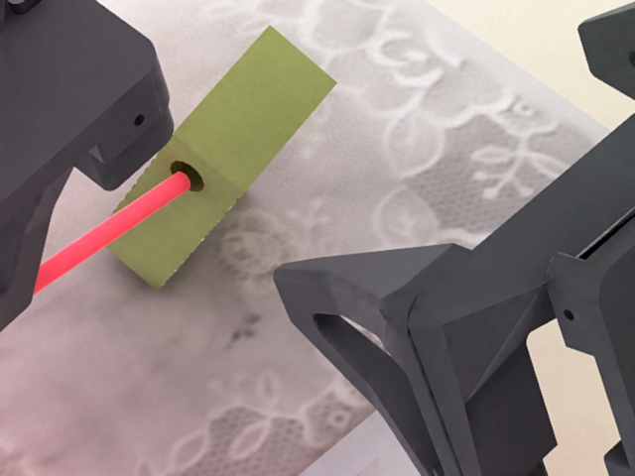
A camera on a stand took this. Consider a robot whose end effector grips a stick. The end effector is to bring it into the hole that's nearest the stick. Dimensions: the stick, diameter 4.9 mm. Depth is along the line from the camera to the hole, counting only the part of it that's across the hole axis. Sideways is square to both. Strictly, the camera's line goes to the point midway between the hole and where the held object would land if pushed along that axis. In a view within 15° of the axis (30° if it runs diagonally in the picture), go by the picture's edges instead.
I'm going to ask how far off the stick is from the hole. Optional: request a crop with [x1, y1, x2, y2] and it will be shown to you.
[100, 130, 240, 270]
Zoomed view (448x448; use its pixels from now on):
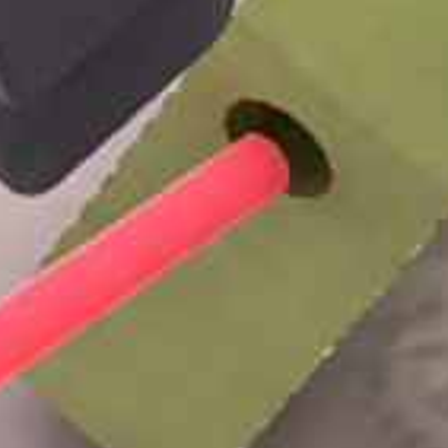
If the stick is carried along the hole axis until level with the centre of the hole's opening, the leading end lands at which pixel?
(280, 147)
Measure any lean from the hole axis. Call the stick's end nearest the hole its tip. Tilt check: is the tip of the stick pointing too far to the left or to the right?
right
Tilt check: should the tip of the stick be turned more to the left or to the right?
left
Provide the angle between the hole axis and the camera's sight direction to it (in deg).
59°
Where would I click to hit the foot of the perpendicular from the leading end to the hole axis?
(268, 160)
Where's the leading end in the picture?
(270, 158)
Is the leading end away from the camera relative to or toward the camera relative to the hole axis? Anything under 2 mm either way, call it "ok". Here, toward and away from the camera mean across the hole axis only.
ok
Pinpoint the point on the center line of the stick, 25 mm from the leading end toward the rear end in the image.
(13, 333)
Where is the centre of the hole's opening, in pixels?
(278, 149)
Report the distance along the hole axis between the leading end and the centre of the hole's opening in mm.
1.3 mm
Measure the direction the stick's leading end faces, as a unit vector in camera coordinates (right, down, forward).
[0.70, -0.51, 0.50]
